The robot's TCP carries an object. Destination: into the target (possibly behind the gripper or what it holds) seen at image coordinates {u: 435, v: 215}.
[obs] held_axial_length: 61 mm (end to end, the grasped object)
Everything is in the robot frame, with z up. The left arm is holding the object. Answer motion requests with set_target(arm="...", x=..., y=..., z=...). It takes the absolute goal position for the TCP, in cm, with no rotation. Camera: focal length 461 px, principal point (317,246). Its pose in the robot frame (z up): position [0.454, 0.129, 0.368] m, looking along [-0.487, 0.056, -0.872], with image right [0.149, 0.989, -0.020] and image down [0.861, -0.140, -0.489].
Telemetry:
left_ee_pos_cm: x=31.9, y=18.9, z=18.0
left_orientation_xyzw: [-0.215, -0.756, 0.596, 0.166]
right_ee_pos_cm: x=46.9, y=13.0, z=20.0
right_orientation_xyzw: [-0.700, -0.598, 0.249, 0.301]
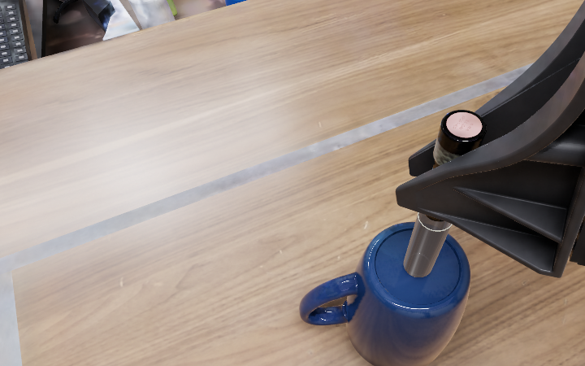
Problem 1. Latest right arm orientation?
[-0.700, -0.598, 0.249, 0.301]
